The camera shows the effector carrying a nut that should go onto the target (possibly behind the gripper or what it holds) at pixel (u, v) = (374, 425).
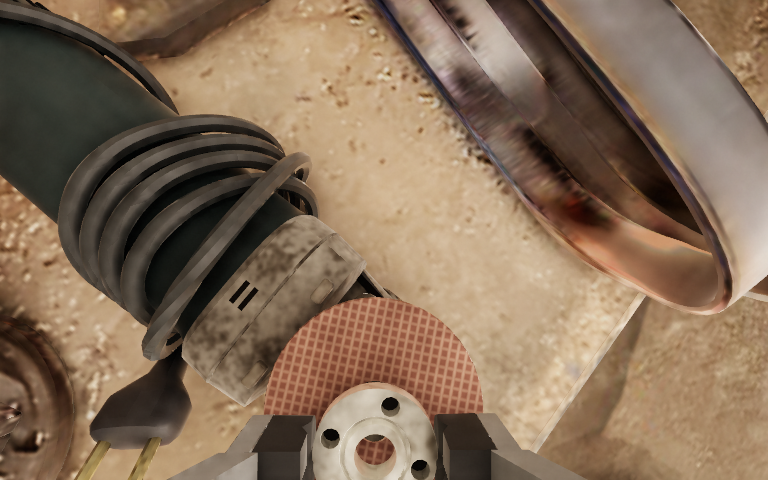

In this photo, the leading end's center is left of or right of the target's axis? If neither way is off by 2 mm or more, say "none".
none

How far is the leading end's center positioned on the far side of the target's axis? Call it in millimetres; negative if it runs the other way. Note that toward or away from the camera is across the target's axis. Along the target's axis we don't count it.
+4.0

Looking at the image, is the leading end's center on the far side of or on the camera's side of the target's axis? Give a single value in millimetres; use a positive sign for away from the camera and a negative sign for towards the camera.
+4.0
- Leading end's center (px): (375, 443)

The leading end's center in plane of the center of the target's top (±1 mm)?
Yes
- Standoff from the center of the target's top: 0.7 mm
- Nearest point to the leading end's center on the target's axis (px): (374, 427)
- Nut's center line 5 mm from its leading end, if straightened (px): (375, 453)
